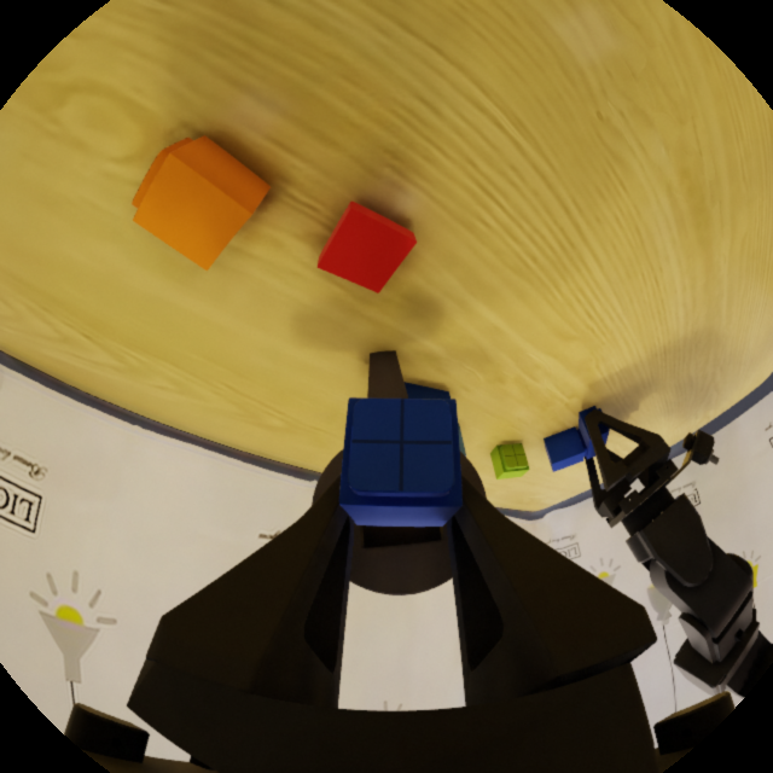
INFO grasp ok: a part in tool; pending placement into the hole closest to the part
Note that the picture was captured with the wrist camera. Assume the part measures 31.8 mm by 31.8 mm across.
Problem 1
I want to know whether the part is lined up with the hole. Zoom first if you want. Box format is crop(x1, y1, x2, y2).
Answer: crop(290, 400, 500, 610)
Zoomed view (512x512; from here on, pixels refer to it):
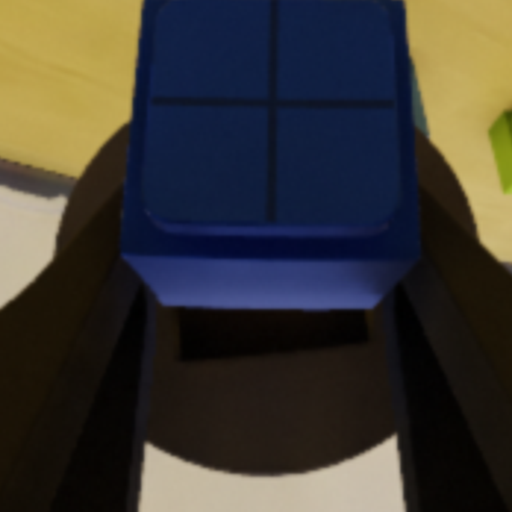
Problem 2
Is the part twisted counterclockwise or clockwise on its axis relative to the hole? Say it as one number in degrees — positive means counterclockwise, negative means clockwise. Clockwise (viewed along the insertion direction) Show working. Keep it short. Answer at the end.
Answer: Across its leading end, its midline runs from (167, 205) to (372, 208)
Matched to the hole, that would run from (167, 217) to (371, 197)
So it's rolled about 7° clockwise
Answer: -7
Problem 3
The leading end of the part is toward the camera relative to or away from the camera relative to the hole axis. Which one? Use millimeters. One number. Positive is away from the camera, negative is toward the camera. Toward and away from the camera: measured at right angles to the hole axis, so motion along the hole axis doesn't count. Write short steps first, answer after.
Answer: Leading end at (270, 208), hole at (266, 258)
Gap along the axis ≈ 28.2 mm
Pushed straight in, it lands at (272, 258)
Its miss has a component of 0.5 px toward the camera
Scale that way ≈ 5.03 px/mm
Offset = 0.5 / 5.03 = 0.1 mm
Answer: -0.1
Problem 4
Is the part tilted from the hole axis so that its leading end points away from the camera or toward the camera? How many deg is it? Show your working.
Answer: If it were straight, the part would be seen about 20° from end-on
It's seen about 15° from end-on
Its back end leans 20 - 15 = 5° toward the camera, so its leading end points away from the camera
Answer: Away, 5°
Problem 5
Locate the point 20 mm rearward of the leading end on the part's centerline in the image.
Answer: (271, 170)
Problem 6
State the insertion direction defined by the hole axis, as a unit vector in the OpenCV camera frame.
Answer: [0.06, 0.60, 0.80]
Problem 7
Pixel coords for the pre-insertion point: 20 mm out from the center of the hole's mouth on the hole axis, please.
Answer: (263, 225)
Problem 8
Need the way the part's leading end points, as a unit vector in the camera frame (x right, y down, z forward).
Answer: [0.03, 0.53, 0.85]
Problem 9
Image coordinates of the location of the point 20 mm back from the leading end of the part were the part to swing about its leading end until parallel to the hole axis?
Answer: (267, 158)
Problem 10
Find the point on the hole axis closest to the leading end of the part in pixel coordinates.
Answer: (262, 208)
